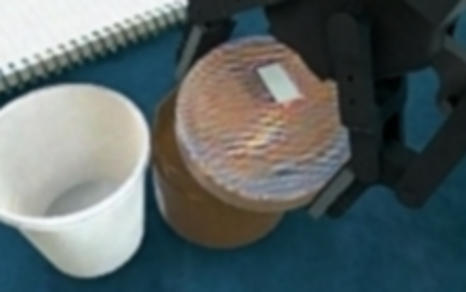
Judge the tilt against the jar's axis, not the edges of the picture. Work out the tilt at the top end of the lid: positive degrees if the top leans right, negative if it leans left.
+3°

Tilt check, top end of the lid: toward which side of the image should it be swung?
Left

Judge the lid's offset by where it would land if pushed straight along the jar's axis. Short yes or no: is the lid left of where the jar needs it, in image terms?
No

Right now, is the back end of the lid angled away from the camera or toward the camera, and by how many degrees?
Toward the camera, 12 degrees

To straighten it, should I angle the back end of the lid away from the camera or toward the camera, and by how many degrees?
Away from the camera, 12 degrees

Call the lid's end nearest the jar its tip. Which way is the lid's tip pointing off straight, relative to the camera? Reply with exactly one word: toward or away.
away

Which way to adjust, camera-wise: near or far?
Far.

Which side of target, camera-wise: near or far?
Near.
